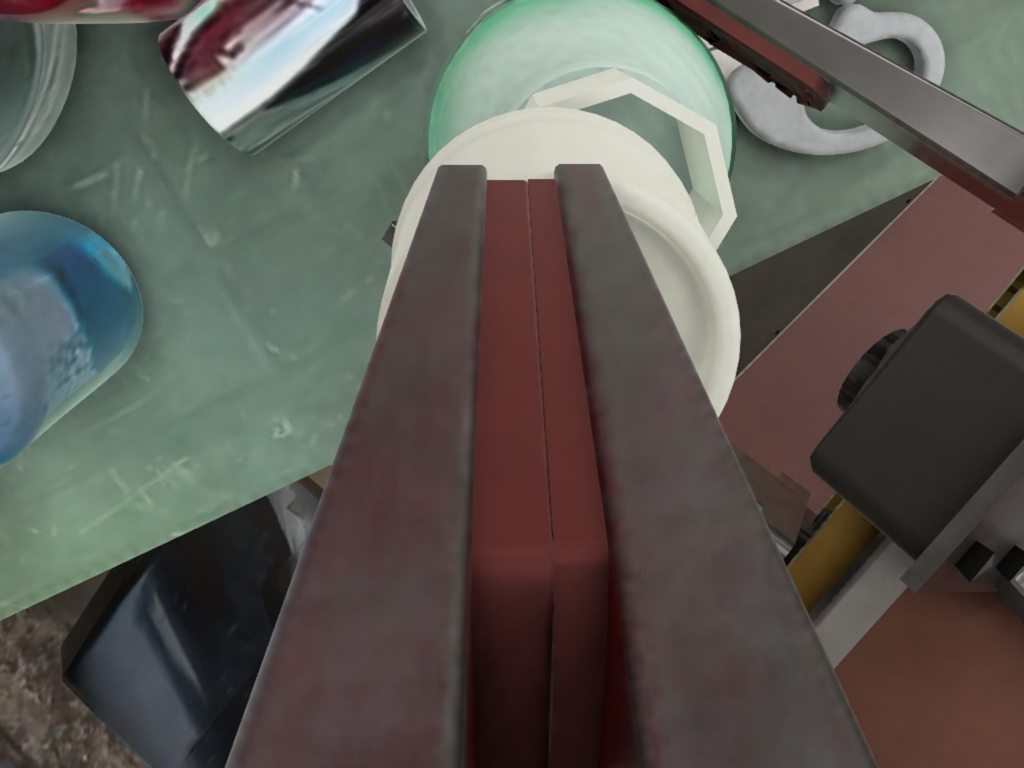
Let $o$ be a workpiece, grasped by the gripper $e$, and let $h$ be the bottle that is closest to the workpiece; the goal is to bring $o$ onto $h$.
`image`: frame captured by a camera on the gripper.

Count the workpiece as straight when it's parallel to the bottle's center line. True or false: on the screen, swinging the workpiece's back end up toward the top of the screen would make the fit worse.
False
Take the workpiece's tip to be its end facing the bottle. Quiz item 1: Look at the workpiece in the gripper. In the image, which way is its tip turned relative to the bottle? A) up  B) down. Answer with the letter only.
A
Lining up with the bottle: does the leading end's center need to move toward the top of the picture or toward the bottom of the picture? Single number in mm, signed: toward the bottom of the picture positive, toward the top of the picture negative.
-4.8
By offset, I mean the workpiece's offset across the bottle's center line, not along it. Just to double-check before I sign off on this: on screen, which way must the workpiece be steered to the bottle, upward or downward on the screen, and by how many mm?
Upward, 4.8 mm
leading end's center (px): [545, 259]
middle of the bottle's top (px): [616, 205]
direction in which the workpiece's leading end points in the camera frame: [-0.01, -0.41, 0.91]
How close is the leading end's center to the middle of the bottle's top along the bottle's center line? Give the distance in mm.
Can't tell exactly when looking along the axis: roughly 0 to 8 mm. A side view would help.
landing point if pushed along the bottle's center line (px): [543, 250]
